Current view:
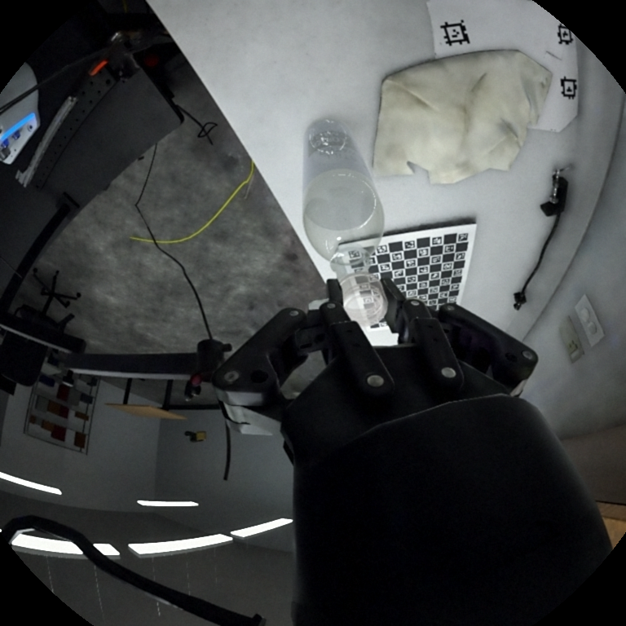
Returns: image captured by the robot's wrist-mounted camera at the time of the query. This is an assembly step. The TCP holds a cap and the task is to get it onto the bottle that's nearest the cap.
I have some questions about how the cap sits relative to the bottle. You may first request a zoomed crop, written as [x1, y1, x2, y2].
[290, 200, 420, 330]
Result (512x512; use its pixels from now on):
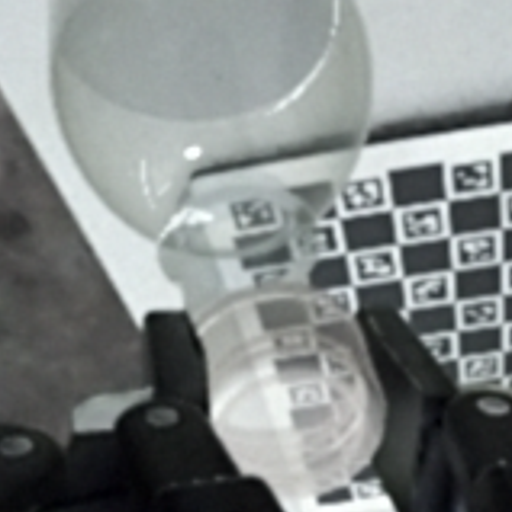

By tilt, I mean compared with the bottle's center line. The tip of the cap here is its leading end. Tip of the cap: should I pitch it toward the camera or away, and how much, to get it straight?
Toward, 15°

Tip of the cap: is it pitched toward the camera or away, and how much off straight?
Away, 15°

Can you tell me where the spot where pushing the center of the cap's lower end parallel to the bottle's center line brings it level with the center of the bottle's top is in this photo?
[251, 230]

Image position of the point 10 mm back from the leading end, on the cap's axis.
[281, 397]

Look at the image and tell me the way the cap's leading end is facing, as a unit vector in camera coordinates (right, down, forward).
[-0.02, -0.67, 0.74]

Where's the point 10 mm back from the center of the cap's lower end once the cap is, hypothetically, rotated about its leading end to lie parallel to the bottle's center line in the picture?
[279, 408]

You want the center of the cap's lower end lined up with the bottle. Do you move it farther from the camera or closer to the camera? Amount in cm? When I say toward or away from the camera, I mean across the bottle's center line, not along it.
0.62 cm farther

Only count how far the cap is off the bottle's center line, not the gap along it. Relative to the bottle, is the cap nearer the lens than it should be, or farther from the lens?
Nearer

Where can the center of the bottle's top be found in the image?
[240, 255]

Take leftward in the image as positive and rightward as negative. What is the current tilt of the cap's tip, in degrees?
4°

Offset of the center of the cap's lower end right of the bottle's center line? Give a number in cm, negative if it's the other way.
+0.27

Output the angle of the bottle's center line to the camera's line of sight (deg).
48

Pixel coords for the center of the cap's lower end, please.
[271, 359]
